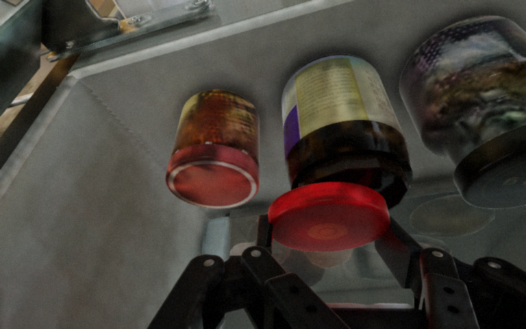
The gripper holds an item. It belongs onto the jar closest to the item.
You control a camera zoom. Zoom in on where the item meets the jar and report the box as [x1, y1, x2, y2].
[270, 70, 510, 310]
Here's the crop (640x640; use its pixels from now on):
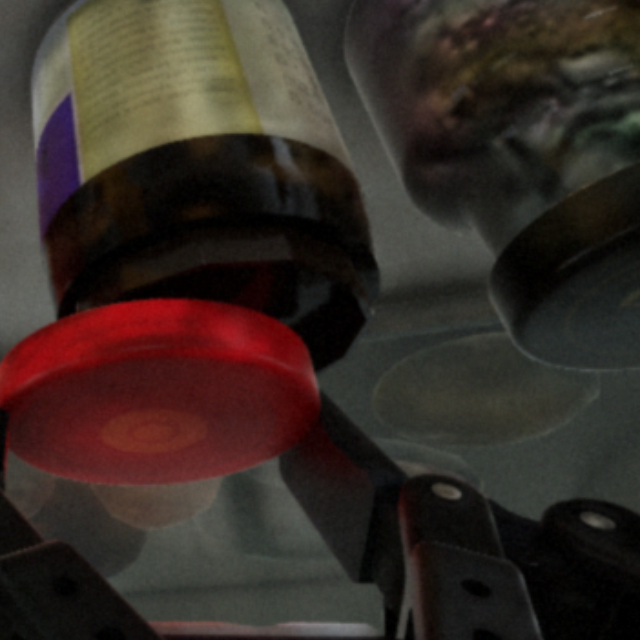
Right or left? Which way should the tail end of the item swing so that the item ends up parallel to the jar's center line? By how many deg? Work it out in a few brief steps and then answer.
Leading end at (147, 382)
10 mm back along its center line: (153, 427)
If it were straight, that would be at (154, 427)
The difference has a component of 1.3 px left
At about 5.05 px/mm, that's 1.3 / 5.05 = 0.3 mm
Its tail end leans asin(0.3 / 10) = 2° that way, so its leading end points right
Answer: Right, 2°
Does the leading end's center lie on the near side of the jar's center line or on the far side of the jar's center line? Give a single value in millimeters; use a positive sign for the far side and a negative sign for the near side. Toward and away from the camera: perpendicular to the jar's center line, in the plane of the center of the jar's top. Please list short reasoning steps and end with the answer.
Leading end at (147, 382), jar at (218, 344)
Gap along the axis ≈ 2.6 mm
Pushed straight on, it lands at (145, 371)
Its miss has a component of 15.7 px to the far side
Scale that way ≈ 2.34 px/mm
Offset = 15.7 / 2.34 = 6.7 mm
Answer: 6.7
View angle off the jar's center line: 61°
